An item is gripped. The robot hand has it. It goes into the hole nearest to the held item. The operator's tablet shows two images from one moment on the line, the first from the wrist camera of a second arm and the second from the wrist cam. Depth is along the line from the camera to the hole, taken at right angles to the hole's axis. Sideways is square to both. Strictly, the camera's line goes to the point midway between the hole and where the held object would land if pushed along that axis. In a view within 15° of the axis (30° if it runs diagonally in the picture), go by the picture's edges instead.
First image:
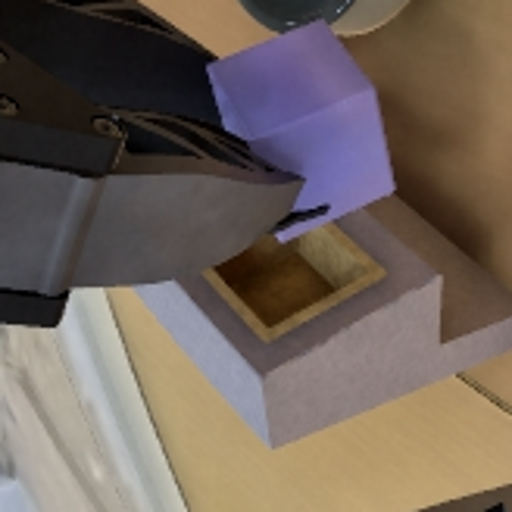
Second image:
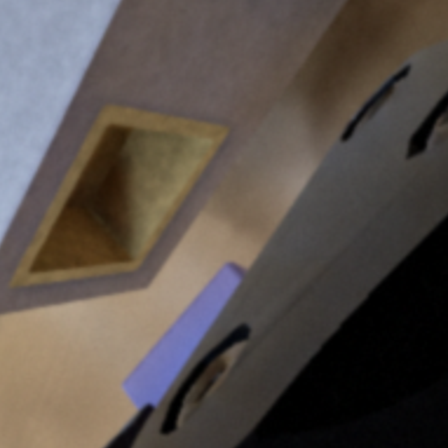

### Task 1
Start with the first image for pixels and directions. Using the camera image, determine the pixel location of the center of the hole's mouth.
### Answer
(282, 261)

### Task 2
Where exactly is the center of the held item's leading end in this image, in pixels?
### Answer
(313, 178)

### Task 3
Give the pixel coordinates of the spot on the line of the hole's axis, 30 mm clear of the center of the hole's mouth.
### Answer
(276, 161)

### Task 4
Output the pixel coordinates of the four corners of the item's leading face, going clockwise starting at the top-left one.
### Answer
(235, 164), (344, 117), (397, 192), (281, 246)

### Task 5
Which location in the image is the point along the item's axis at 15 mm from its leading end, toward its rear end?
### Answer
(300, 126)

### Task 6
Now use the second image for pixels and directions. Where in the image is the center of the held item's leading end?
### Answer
(213, 333)

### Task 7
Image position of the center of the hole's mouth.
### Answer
(123, 204)

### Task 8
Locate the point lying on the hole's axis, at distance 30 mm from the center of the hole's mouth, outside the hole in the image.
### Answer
(228, 320)

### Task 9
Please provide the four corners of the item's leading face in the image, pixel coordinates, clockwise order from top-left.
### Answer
(227, 257), (297, 288), (202, 390), (117, 384)

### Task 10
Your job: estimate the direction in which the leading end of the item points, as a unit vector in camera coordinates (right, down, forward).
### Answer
[-0.57, -0.71, 0.42]

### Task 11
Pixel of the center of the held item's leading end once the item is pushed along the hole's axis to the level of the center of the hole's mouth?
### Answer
(123, 233)

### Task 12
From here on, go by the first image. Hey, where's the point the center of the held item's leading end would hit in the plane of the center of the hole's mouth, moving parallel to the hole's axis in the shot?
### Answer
(317, 269)

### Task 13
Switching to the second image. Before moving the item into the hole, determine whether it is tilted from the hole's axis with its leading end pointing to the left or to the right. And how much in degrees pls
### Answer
2 degrees right

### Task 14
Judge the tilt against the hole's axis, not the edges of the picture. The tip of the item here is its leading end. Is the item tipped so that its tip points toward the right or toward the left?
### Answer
Its tip points toward the right.

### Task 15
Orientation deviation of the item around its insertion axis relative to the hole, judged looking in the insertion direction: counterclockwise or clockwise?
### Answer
clockwise

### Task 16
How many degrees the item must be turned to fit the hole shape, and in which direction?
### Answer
13° counterclockwise

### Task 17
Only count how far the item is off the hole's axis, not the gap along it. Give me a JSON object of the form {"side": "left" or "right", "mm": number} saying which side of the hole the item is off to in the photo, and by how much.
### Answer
{"side": "left", "mm": 3.7}

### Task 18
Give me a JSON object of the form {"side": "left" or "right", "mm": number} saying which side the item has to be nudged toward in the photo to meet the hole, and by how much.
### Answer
{"side": "right", "mm": 3.7}

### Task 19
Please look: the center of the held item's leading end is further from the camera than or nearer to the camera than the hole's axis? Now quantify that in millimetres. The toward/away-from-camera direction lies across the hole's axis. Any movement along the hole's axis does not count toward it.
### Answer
8.1 mm further

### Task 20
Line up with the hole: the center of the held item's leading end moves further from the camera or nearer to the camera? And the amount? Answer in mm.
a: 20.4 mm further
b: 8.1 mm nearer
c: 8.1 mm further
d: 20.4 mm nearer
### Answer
b

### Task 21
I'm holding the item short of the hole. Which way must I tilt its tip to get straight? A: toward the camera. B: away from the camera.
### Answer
A

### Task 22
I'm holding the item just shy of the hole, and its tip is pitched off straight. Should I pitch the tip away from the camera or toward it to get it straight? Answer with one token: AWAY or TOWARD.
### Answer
TOWARD

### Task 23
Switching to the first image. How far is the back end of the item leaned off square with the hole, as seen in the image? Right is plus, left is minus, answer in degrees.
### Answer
-10°

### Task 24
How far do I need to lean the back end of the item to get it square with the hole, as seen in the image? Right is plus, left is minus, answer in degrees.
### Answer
10°
